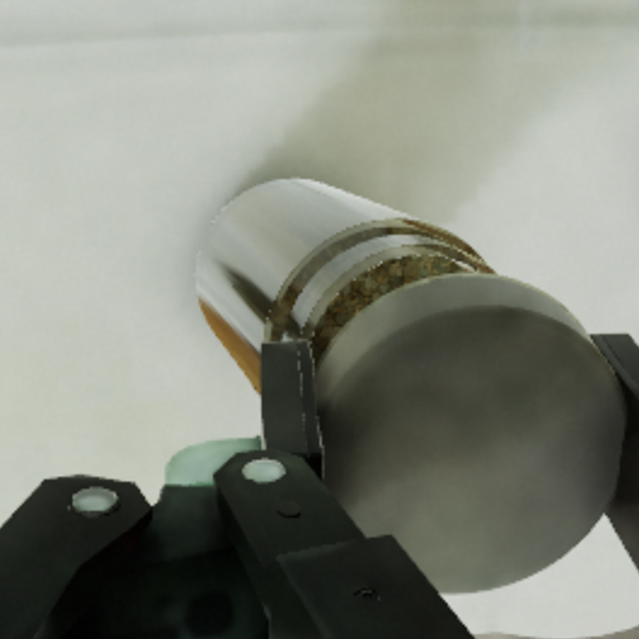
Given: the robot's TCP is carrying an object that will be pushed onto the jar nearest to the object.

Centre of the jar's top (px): [416, 368]
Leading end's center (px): [456, 418]
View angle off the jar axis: 25°
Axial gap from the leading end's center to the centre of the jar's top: 13.0 mm
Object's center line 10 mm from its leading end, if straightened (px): [483, 439]
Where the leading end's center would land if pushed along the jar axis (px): [426, 394]
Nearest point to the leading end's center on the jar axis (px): [447, 391]

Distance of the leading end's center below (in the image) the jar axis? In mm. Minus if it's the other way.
4.2

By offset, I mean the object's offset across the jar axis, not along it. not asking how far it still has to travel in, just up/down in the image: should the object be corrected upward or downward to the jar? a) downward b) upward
b

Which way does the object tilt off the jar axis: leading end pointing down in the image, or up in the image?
Up

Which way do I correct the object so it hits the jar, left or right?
left
